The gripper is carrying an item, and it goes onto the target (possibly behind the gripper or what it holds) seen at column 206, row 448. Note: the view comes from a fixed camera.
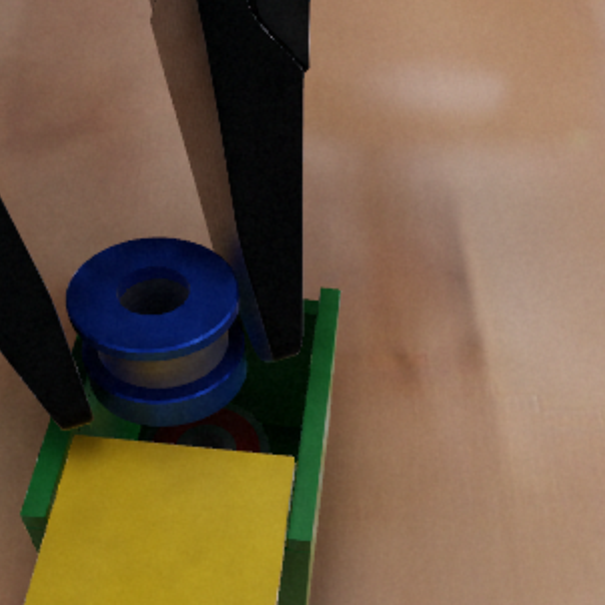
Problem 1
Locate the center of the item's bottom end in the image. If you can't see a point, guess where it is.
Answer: (169, 368)

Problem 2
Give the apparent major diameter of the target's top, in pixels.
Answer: 130

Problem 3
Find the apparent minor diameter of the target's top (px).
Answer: 103

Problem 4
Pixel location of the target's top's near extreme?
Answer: (213, 502)

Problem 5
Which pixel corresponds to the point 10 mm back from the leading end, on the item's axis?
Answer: (158, 314)

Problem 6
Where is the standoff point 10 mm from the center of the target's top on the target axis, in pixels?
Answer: (201, 410)

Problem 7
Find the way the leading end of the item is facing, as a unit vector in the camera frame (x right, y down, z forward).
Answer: [-0.12, 0.60, 0.79]

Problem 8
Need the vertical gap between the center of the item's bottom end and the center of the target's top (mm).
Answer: 21

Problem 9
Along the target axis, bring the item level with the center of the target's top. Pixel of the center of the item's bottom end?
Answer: (182, 454)

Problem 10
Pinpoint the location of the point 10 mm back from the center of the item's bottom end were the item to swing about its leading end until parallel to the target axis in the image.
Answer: (162, 318)

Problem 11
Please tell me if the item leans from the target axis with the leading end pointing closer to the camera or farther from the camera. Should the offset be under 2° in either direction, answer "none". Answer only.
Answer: closer

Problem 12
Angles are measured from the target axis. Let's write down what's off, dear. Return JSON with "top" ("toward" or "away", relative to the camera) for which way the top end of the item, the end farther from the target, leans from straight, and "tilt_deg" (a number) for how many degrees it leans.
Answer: {"top": "away", "tilt_deg": 4.7}

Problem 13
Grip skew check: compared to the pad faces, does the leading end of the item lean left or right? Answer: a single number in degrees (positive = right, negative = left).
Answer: -0.6

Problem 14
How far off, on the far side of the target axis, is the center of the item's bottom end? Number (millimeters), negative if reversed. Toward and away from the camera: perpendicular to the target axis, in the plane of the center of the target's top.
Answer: -1

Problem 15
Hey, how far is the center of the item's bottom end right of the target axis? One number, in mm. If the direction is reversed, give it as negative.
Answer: -3

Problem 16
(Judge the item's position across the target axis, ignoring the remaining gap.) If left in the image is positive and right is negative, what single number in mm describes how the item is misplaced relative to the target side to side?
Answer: +3 mm
